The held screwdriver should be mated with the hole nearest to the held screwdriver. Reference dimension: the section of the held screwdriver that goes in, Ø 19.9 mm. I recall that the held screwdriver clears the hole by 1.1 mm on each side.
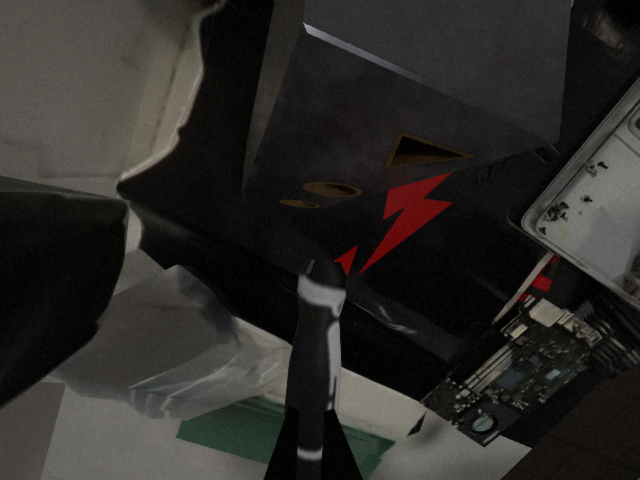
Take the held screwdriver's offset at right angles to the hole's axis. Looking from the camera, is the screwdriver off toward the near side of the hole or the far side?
Near side

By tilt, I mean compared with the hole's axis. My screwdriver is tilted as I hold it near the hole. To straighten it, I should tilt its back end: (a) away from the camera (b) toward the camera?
a

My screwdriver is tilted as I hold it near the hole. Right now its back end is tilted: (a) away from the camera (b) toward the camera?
b
